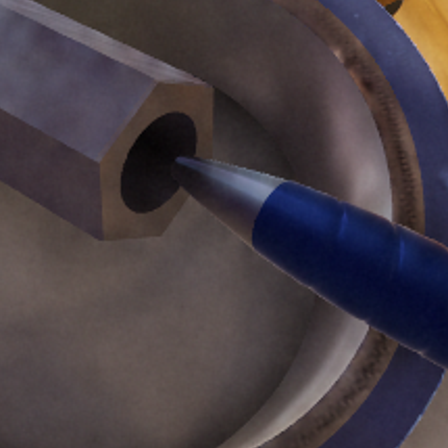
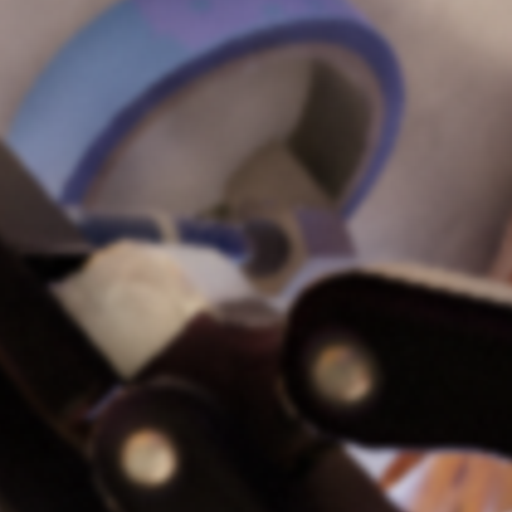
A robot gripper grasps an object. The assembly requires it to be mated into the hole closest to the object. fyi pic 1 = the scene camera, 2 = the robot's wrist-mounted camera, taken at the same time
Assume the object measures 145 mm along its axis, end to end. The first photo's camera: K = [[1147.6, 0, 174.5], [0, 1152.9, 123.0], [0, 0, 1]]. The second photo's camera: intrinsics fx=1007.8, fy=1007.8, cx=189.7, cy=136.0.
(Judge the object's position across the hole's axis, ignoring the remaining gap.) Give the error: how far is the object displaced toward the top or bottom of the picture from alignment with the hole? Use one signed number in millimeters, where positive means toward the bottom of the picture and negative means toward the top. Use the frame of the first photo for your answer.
-1 mm

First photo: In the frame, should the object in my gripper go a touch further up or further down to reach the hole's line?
down

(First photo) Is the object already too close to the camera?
No

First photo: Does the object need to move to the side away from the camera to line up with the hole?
No
